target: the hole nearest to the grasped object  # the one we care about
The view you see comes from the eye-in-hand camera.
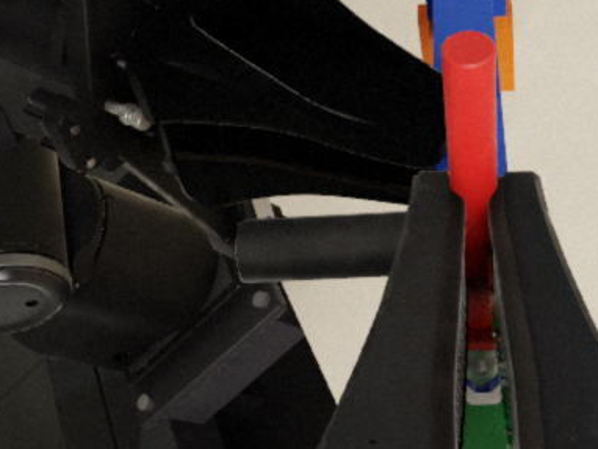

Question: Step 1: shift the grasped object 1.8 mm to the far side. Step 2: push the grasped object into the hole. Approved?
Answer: Yes. It's already straight, so go ahead.
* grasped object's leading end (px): (480, 376)
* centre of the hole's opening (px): (482, 375)
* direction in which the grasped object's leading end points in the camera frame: [0.07, 0.71, 0.70]
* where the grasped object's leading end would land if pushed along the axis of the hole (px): (481, 385)
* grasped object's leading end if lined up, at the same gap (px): (482, 367)
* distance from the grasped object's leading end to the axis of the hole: 1.8 mm
